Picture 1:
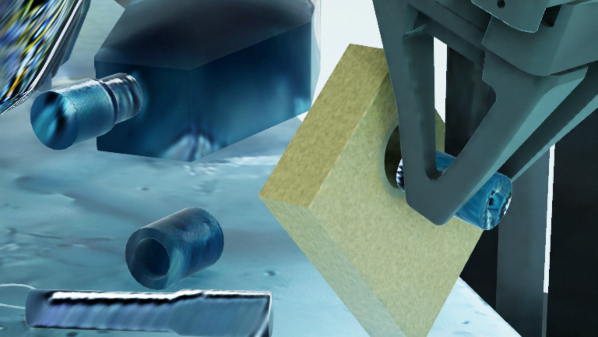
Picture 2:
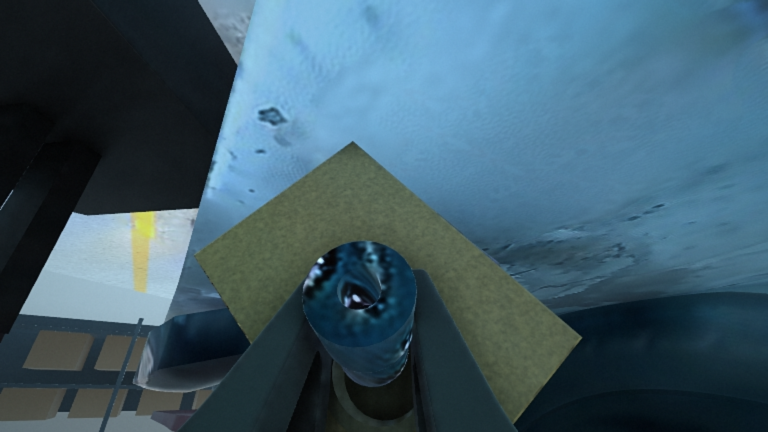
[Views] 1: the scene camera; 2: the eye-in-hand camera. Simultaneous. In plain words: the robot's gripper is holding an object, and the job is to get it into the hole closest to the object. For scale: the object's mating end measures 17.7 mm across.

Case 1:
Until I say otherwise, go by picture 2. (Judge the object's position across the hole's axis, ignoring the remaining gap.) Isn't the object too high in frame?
Yes
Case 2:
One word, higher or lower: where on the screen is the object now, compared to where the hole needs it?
higher
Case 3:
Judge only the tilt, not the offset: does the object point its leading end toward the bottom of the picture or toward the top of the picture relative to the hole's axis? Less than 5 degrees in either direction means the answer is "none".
Down
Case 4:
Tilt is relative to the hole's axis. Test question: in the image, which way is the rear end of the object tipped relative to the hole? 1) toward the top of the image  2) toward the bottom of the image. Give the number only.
1
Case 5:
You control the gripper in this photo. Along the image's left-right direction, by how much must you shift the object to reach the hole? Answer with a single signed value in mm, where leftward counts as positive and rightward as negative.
-1.5 mm
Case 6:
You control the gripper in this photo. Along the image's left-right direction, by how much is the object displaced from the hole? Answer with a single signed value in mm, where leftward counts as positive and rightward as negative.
+1.5 mm
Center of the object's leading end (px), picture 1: [412, 167]
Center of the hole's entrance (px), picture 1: [405, 154]
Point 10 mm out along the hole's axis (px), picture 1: [431, 159]
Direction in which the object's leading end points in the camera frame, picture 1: [-0.74, -0.34, 0.58]
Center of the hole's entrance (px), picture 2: [380, 368]
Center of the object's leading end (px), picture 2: [373, 348]
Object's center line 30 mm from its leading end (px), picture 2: [360, 294]
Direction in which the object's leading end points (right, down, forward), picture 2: [0.05, 0.62, 0.79]
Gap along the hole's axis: 1.4 mm
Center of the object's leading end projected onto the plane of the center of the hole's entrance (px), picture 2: [374, 349]
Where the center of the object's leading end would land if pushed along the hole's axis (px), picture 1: [408, 166]
